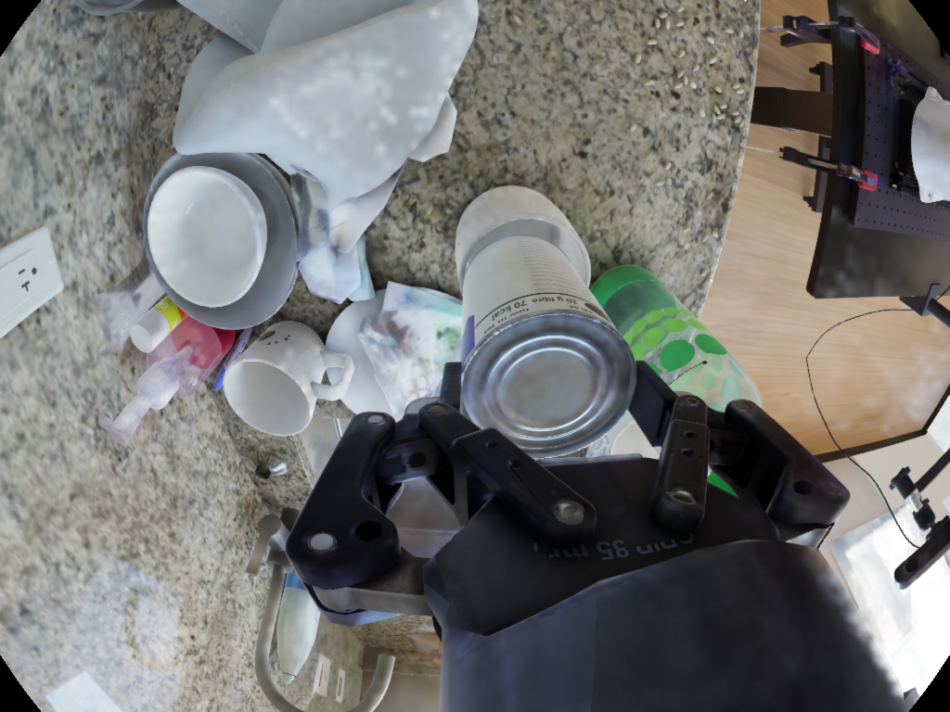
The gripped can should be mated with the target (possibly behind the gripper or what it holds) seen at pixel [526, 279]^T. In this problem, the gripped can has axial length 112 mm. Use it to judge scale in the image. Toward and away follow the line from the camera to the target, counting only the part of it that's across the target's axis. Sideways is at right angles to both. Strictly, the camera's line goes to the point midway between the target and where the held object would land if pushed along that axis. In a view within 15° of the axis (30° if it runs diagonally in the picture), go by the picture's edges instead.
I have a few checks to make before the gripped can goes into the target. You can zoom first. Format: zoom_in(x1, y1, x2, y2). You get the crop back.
zoom_in(390, 130, 710, 450)
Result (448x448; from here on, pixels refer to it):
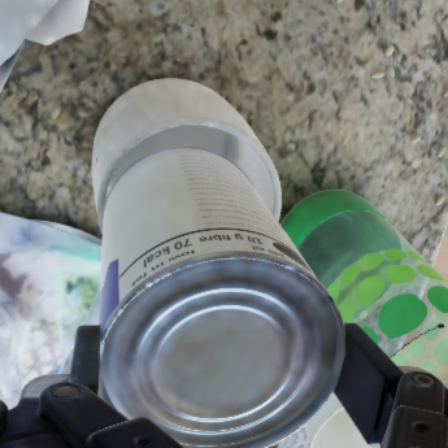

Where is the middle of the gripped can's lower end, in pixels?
(182, 223)

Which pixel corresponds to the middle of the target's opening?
(191, 209)

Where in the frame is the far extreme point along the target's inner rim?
(215, 280)

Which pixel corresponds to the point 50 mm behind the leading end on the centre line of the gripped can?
(196, 272)

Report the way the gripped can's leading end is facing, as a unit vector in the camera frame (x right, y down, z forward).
[-0.01, -0.53, 0.85]

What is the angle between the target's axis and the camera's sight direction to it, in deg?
24.2°

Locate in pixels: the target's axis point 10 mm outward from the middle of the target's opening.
(194, 217)

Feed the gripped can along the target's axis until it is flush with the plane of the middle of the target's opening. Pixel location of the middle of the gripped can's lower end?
(181, 219)

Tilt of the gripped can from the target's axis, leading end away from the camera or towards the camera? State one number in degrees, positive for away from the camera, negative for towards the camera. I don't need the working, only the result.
1.9

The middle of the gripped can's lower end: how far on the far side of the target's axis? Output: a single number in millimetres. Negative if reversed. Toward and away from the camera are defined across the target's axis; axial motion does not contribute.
3.5

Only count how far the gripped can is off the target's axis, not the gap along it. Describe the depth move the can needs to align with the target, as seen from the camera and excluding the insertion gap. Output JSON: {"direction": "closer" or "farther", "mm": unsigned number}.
{"direction": "closer", "mm": 3.5}

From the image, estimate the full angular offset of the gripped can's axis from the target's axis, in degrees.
1.9°
